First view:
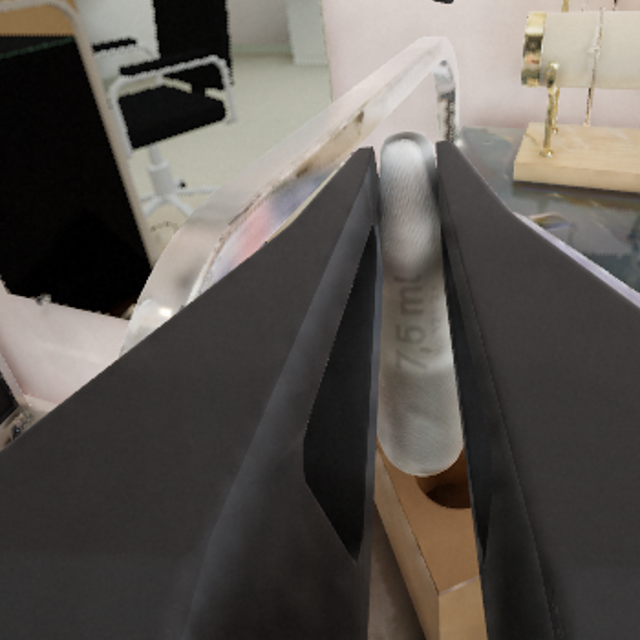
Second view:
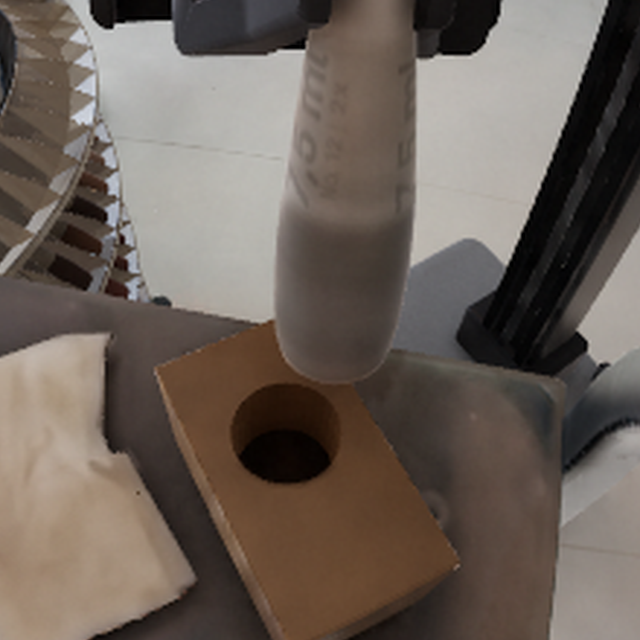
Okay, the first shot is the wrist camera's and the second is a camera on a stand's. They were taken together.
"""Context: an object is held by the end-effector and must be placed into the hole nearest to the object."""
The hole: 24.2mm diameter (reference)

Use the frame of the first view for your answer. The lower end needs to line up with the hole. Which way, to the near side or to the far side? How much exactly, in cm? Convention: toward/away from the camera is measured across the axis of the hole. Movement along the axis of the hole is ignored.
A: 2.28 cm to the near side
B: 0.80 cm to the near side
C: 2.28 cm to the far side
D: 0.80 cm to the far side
D

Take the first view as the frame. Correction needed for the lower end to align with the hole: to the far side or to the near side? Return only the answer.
far side

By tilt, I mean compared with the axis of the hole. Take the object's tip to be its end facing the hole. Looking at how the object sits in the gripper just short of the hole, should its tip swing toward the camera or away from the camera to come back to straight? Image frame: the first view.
Its tip should swing 7° toward the camera.

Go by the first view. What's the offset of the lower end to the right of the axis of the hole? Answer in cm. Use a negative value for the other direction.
-0.88

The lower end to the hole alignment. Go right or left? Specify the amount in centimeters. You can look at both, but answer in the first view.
0.88 cm right

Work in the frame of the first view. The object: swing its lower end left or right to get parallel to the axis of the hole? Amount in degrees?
0°
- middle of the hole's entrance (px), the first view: (454, 468)
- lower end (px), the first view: (422, 439)
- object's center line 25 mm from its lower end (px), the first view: (418, 378)
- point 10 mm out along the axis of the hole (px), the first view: (454, 445)
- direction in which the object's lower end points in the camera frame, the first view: [0.10, 0.82, 0.56]
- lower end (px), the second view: (333, 344)
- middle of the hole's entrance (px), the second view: (286, 431)
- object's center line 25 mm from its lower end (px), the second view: (343, 251)
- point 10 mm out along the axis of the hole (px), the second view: (287, 411)
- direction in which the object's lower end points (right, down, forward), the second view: [0.02, 0.64, 0.77]
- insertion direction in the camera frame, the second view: [0.03, 0.55, 0.84]
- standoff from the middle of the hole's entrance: 2.27 cm
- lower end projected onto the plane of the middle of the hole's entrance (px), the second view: (325, 397)
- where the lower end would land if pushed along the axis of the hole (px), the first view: (424, 493)
